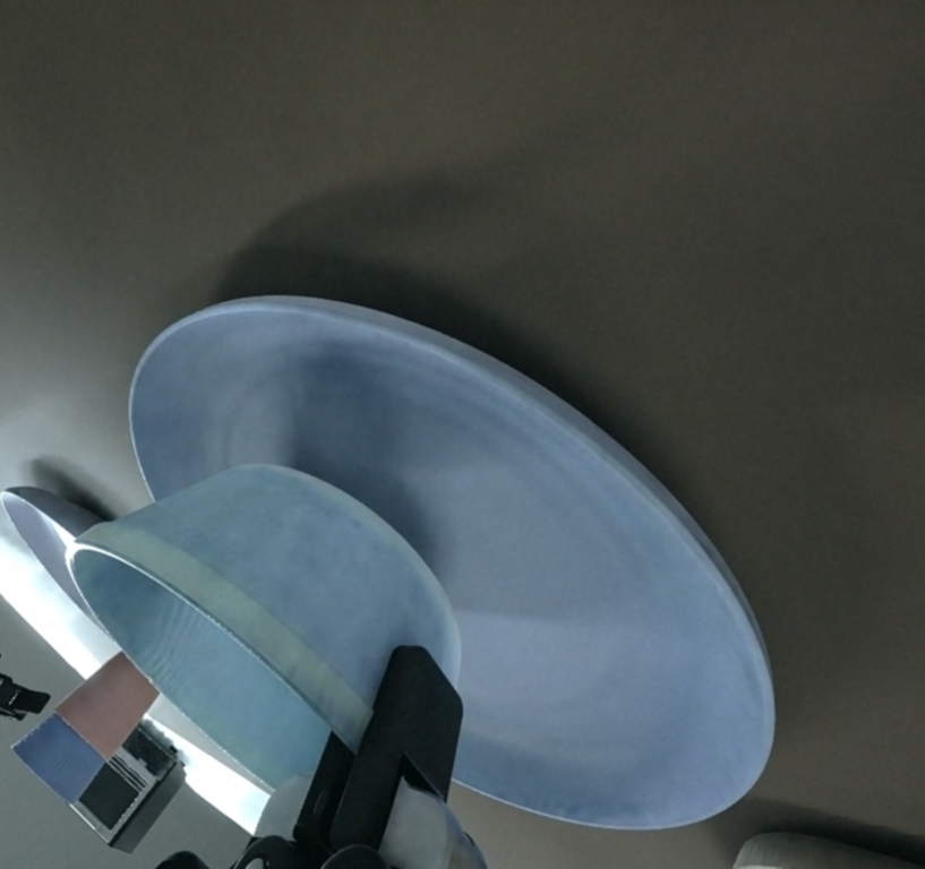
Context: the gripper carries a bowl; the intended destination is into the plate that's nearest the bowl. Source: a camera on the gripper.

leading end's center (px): [331, 572]
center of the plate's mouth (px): [363, 606]
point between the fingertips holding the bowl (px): [413, 670]
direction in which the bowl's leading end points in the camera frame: [0.52, -0.55, 0.65]
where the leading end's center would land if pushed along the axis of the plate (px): [335, 566]
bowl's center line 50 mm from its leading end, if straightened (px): [227, 708]
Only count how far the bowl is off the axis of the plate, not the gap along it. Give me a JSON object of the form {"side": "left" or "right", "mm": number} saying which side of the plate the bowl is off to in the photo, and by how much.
{"side": "left", "mm": 16}
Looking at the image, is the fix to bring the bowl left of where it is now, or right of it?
The fix is to bring it right.
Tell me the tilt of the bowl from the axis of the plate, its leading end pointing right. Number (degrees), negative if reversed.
0
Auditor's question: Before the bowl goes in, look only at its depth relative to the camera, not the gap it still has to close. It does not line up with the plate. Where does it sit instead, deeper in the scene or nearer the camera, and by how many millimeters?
Nearer the camera, 11 mm
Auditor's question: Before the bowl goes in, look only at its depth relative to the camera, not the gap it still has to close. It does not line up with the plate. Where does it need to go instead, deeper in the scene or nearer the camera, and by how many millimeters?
Deeper in the scene, 11 mm
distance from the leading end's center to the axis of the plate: 19 mm
